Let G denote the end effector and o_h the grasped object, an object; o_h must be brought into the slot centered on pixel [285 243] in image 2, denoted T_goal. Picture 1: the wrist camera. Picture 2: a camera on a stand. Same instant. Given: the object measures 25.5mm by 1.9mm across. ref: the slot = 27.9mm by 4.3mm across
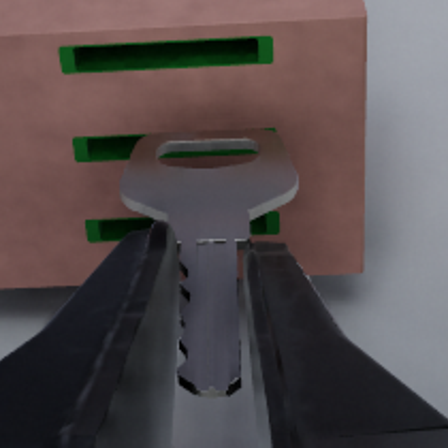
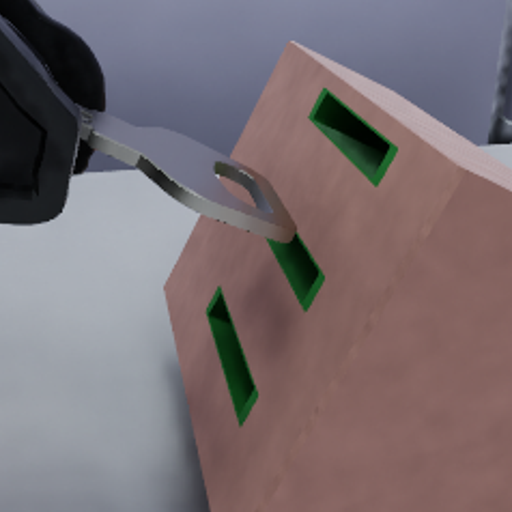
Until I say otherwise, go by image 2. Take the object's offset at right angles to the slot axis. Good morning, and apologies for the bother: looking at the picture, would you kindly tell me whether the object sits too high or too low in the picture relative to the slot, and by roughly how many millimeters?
Too high, by 3.7 mm

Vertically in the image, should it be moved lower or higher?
Lower

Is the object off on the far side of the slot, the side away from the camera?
No
